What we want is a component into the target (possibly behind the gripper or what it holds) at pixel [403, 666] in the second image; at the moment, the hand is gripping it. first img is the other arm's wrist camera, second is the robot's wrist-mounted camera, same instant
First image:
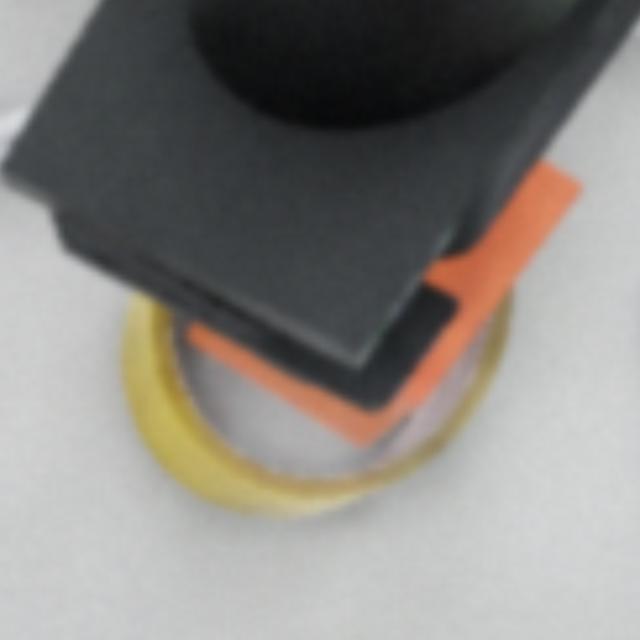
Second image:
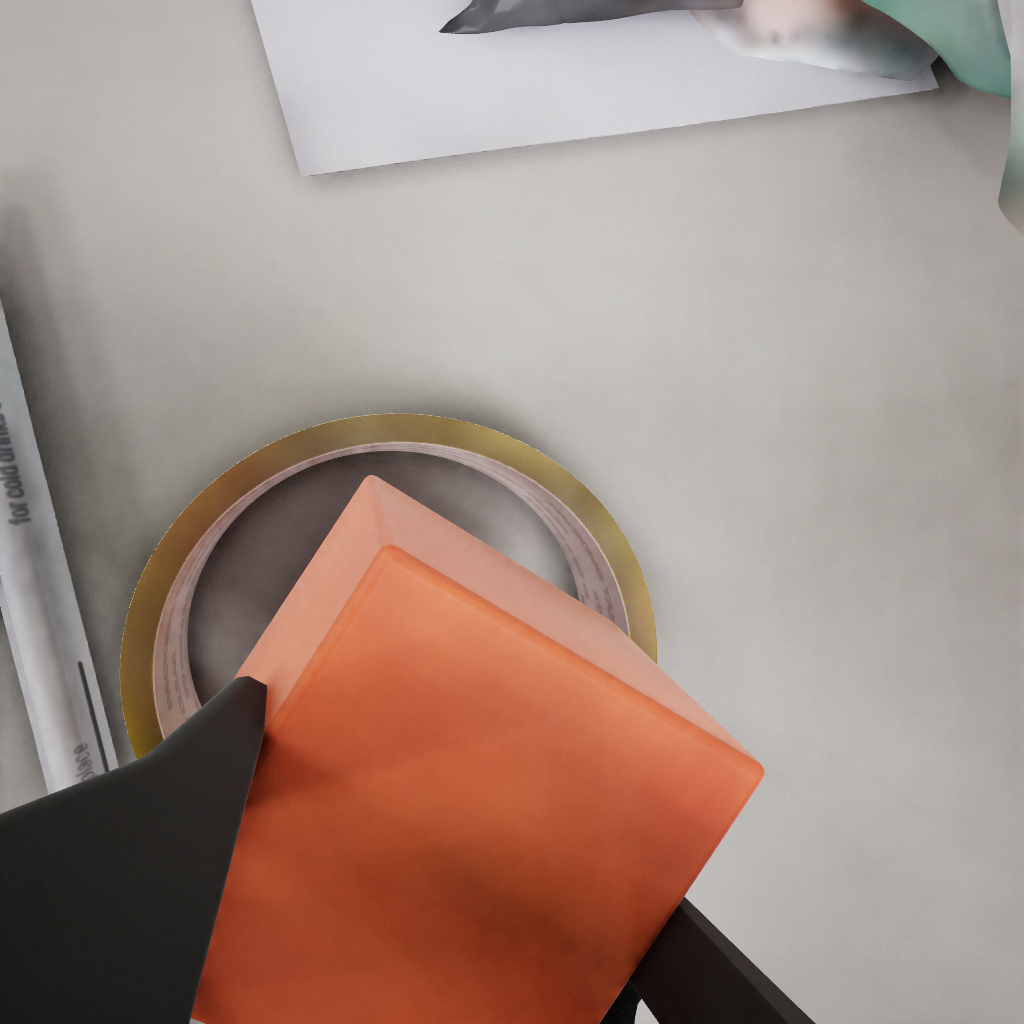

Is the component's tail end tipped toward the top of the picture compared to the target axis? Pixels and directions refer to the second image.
No
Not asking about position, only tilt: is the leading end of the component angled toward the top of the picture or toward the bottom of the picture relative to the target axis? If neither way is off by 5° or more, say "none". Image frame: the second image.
Up
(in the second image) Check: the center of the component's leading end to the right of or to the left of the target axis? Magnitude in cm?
0.10 cm right
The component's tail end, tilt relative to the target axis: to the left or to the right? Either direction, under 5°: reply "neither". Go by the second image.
neither
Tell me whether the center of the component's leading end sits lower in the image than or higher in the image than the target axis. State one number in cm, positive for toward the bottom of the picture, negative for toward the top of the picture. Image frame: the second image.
0.13
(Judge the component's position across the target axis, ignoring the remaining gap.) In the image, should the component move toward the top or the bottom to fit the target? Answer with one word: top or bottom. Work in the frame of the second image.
top
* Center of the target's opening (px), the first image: [334, 308]
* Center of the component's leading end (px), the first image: [339, 303]
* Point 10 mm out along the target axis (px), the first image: [351, 294]
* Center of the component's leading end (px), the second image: [411, 683]
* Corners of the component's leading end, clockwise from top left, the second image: [363, 468], [619, 622], [454, 875], [186, 749]
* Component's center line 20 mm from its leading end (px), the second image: [423, 740]
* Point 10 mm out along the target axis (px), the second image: [407, 681]
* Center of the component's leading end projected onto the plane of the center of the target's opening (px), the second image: [409, 673]
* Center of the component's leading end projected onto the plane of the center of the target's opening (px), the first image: [329, 312]
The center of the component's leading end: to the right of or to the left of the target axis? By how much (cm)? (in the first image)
0.13 cm left
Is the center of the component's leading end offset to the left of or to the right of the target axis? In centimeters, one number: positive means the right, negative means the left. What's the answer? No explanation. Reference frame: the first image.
-0.13
